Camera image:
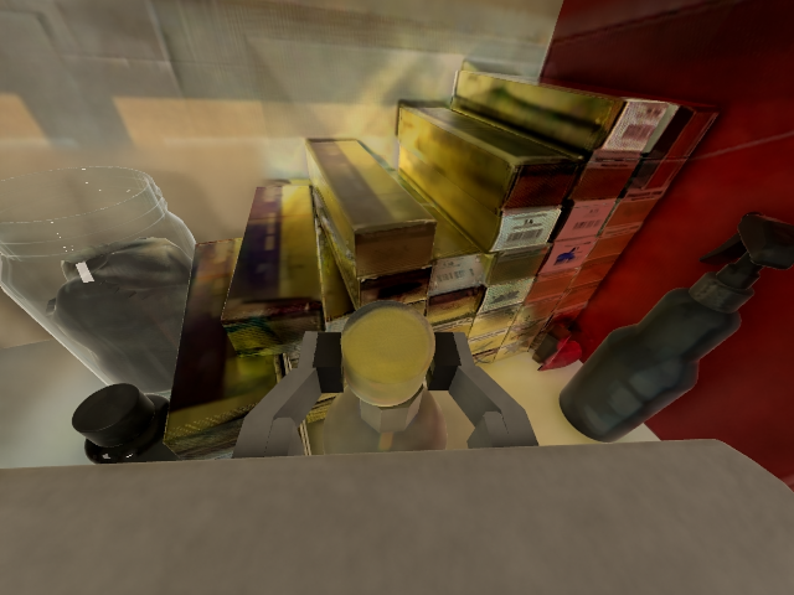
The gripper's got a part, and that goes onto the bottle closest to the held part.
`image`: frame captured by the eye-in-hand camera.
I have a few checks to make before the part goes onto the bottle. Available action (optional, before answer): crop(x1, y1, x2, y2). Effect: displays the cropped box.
crop(310, 270, 490, 450)
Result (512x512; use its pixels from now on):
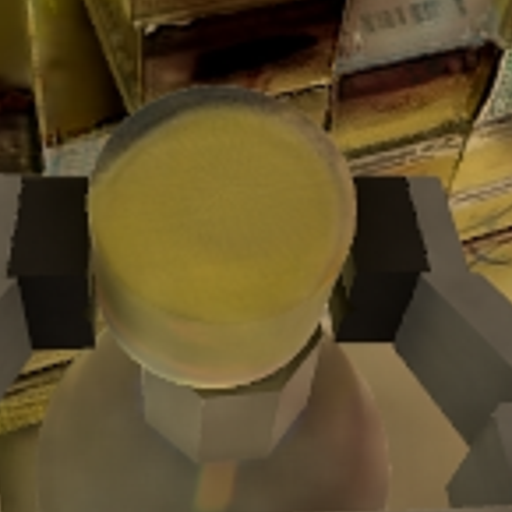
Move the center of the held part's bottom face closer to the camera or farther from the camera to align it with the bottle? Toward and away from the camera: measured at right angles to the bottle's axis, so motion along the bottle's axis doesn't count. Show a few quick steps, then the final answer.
Leading end at (212, 273), bottle at (230, 311)
Gap along the axis ≈ 5.7 mm
Pushed straight on, it lands at (210, 295)
Its miss has a component of 13.7 px farther from the camera
Scale that way ≈ 5.78 px/mm
Offset = 13.7 / 5.78 = 2.4 mm
=> Closer
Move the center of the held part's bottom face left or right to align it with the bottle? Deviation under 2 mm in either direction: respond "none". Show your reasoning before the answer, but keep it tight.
Leading end at (212, 273), bottle at (230, 311)
Gap along the axis ≈ 5.7 mm
Pushed straight on, it lands at (210, 295)
Its miss has a component of 21.2 px left
Scale that way ≈ 6.64 px/mm
Offset = 21.2 / 6.64 = 3.2 mm
=> Right
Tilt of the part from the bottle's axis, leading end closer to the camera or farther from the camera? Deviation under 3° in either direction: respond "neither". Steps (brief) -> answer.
Leading end at (212, 273)
20 mm back along its center line: (221, 207)
If it were straight, that would be at (219, 184)
The difference has a component of 21.6 px closer to the camera
At about 5.97 px/mm, that's 21.6 / 5.97 = 3.6 mm
Its rear end leans asin(3.6 / 20) = 10° that way, so its leading end points farther from the camera
=> Farther
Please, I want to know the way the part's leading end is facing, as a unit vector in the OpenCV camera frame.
[-0.09, 0.61, 0.79]
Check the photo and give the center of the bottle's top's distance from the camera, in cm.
12.7 cm
